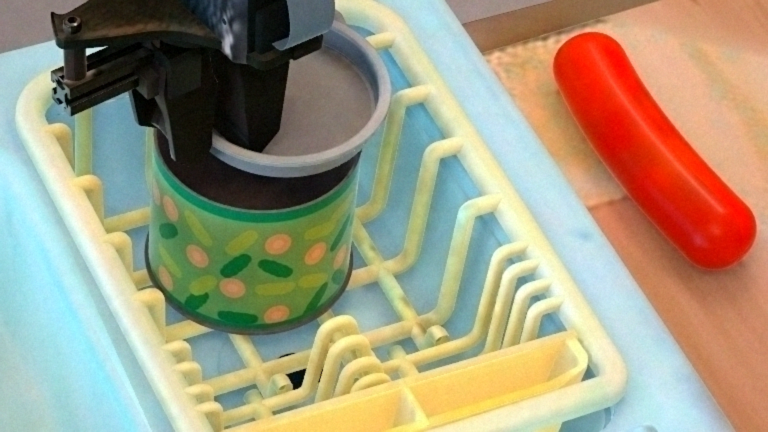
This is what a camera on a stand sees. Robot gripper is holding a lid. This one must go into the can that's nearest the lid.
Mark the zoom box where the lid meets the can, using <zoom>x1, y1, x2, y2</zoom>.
<zoom>40, 0, 420, 380</zoom>
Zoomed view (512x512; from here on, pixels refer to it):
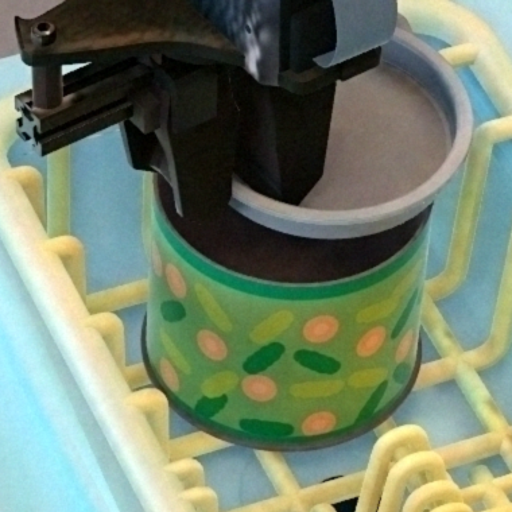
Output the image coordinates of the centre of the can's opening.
(294, 184)
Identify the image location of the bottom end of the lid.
(325, 144)
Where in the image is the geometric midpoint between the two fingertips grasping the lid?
(224, 188)
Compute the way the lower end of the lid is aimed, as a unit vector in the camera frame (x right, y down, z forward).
[-0.09, 0.66, 0.74]
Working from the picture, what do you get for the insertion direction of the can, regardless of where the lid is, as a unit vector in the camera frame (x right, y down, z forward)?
[-0.09, 0.68, 0.73]
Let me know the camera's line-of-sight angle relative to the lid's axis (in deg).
44 deg
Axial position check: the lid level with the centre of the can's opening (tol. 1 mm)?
no
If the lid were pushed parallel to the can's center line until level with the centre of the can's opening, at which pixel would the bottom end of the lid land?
(323, 160)
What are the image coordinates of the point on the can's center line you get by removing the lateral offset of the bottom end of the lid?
(295, 168)
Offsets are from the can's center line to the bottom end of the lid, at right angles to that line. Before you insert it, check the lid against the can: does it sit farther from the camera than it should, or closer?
Farther
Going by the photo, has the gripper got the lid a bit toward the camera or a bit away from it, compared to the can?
A bit away from the camera, 8.4 mm.
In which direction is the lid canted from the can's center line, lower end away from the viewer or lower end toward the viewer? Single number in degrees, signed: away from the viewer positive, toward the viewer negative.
1
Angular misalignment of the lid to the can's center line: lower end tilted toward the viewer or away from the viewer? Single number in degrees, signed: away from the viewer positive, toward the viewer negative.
1
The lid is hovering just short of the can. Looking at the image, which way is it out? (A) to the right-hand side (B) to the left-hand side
A
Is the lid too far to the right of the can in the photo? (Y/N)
Y
